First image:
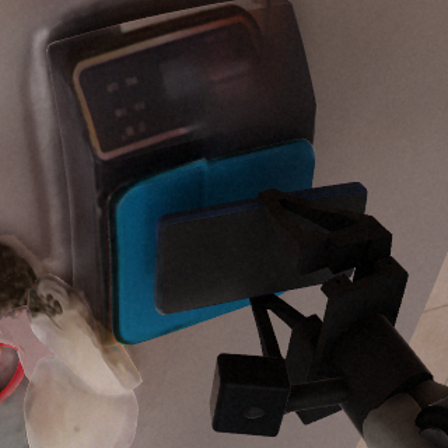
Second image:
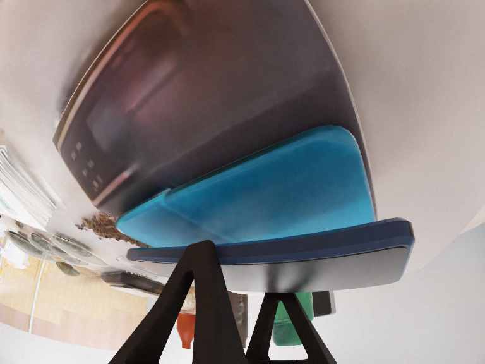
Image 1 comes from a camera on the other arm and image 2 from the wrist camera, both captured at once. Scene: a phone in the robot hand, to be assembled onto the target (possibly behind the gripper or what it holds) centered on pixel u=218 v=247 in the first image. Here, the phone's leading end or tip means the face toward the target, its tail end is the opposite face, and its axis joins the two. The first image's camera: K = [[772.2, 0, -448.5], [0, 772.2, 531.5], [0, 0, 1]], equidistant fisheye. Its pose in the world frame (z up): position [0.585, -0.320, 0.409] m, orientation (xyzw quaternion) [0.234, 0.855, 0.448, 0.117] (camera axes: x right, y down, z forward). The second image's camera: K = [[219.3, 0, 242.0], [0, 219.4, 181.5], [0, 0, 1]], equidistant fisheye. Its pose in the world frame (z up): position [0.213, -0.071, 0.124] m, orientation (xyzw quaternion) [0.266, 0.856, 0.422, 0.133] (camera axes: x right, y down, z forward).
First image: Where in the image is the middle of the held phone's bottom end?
[261, 243]
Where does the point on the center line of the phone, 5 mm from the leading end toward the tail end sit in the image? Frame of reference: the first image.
[264, 248]
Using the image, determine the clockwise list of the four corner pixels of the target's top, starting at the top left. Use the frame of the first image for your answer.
[112, 195], [319, 134], [294, 291], [112, 354]
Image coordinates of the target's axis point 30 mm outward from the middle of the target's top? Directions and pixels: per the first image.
[242, 276]
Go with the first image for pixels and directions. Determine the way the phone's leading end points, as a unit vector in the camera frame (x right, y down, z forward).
[0.13, -0.83, 0.55]
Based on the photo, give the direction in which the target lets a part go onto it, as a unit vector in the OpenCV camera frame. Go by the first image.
[-0.01, -0.82, 0.57]
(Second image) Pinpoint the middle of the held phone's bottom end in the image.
[248, 266]
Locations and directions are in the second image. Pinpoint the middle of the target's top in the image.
[249, 238]
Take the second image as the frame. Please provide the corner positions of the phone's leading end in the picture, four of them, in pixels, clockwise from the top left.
[125, 246], [411, 210], [400, 266], [195, 277]
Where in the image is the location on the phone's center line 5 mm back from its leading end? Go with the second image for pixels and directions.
[247, 274]
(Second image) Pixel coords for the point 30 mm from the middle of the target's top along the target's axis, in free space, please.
[250, 278]
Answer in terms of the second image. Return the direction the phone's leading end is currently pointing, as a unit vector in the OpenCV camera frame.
[0.14, -0.80, 0.58]
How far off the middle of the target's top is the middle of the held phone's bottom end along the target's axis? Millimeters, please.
29.2 mm
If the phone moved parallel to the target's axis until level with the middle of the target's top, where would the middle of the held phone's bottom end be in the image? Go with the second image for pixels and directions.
[248, 222]
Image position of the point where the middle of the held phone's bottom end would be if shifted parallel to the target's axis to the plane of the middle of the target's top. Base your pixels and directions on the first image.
[236, 215]
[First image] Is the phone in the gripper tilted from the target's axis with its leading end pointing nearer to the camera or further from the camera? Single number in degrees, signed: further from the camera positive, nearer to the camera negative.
+7
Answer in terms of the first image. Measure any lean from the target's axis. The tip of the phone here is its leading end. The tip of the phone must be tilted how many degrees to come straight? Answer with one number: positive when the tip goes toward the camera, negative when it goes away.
+7°
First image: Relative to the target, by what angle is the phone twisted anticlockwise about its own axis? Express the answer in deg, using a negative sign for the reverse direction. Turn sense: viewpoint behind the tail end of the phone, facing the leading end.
0
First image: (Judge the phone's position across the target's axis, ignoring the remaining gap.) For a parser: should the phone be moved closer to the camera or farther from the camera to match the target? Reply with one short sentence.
It should be moved farther from the camera.
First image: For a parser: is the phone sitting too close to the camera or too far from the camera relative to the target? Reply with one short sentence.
It is too close to the camera.
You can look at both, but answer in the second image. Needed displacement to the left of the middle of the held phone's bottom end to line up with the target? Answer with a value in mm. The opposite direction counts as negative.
-0.8
